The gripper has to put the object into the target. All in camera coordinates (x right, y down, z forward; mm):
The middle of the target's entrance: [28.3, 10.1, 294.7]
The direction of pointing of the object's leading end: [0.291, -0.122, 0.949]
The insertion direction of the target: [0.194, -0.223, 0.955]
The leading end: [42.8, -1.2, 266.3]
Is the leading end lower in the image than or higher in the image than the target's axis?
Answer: Higher
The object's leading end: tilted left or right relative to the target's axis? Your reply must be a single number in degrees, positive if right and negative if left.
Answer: 6
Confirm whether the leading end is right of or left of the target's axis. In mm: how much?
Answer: Right, 19.2 mm
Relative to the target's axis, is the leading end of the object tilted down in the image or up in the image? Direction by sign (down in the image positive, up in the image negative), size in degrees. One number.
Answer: 6
